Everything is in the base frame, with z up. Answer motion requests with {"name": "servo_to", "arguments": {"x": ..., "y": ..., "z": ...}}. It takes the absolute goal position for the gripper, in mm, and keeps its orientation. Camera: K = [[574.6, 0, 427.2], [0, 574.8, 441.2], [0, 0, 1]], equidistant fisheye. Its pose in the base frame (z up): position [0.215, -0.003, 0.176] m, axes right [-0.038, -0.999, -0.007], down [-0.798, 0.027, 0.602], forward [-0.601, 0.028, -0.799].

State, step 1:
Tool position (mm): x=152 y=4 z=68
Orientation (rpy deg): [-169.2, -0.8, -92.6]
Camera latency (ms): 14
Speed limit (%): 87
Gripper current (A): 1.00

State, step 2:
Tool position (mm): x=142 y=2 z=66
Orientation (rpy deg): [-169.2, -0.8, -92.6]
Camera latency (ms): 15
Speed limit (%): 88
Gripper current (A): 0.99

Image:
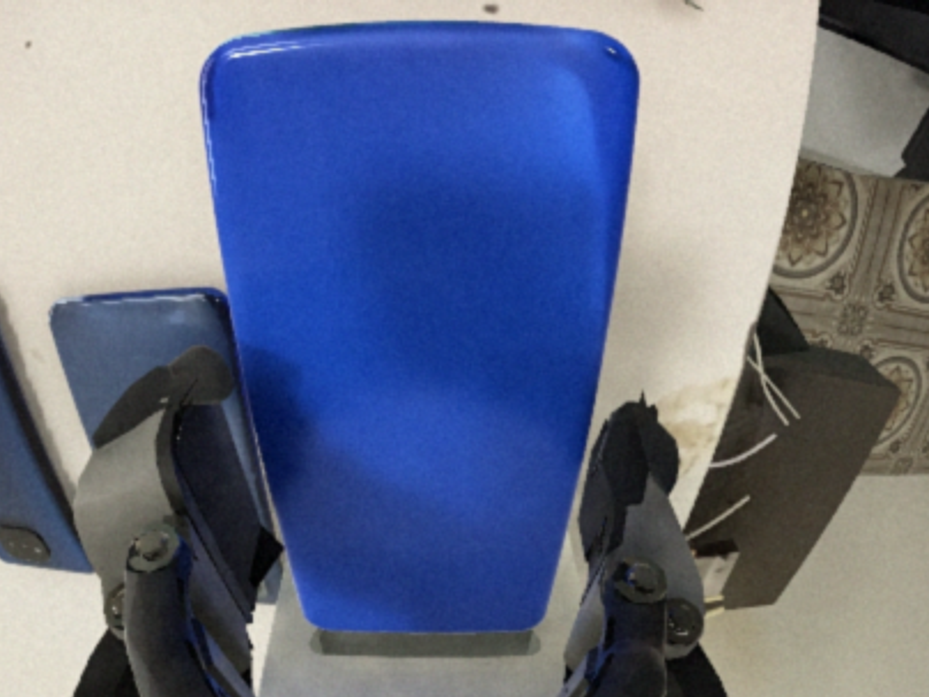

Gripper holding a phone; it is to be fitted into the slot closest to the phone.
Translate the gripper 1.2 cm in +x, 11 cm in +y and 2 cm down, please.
{"name": "servo_to", "arguments": {"x": 154, "y": 112, "z": 46}}
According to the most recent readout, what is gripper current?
0.99 A
